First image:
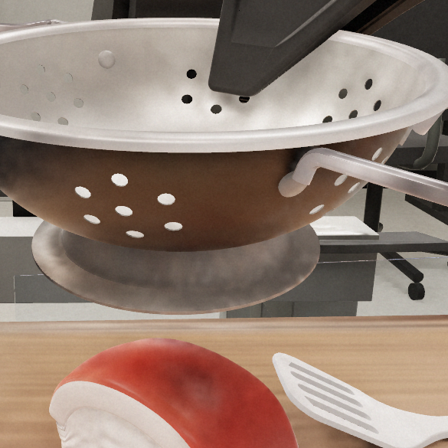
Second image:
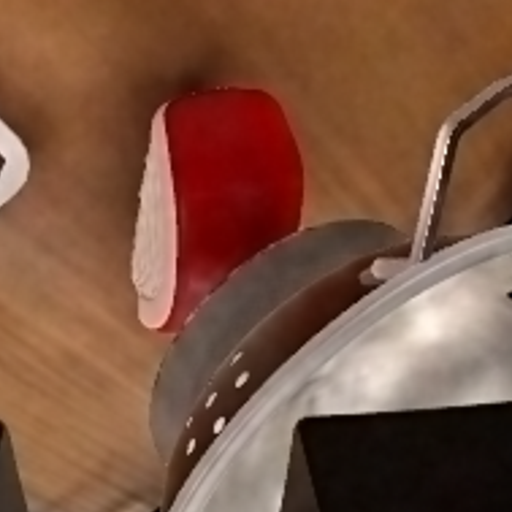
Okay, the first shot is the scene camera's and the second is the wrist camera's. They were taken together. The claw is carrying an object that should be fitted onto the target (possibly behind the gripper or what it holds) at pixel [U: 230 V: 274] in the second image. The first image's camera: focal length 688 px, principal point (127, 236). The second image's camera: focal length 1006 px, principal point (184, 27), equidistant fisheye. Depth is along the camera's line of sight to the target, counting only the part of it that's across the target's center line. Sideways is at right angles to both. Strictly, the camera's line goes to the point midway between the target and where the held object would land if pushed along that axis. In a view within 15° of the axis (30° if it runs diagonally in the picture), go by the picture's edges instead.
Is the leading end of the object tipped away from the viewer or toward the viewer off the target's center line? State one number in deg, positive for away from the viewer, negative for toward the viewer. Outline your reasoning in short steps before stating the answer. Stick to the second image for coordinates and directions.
Leading end at (297, 361)
10 mm back along its center line: (328, 393)
If it were straight, that would be at (321, 399)
The difference has a component of 0.5 px toward the viewer
At about 3.22 px/mm, that's 0.5 / 3.22 = 0.2 mm
Its rear end leans asin(0.2 / 10) = 1° that way, so its leading end points away from the viewer
Final answer: 1
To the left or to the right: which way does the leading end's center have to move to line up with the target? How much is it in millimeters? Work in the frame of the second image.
2.3 mm left
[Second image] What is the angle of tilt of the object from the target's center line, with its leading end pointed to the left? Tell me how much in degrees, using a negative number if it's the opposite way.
9
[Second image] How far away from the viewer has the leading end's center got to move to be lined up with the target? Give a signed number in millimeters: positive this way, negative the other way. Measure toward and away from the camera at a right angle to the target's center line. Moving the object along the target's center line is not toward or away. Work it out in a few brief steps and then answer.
The second image: leading end at (297, 361), target at (230, 274)
The first image: leading end at (173, 239), target at (170, 355)
Let g be the gap along the axis, d the offset away from the second image's camera, and s the offset to the right in the second image
s ≈ 2.3 mm
In the second image it looks 20.2 mm out along the axis: 0.72 g + 0.69 d - 0.01 s = 20.2
In the first image it looks 0.1 mm across the axis (right is positive): -0.99 d - 0.12 s = 0.1
Solving: g = 28.5 mm, d = -0.4 mm
Final answer: 0.4
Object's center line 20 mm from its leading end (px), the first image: (175, 150)
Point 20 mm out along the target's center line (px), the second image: (269, 339)
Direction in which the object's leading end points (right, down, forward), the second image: [-0.46, -0.33, 0.82]
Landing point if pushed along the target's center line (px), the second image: (239, 267)
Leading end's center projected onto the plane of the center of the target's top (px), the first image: (170, 360)
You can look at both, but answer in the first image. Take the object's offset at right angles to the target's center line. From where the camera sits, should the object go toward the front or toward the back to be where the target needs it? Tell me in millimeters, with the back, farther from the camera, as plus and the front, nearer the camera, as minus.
+2.4 mm
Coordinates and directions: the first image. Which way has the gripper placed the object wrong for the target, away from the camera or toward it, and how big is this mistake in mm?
Toward the camera, 2.4 mm.
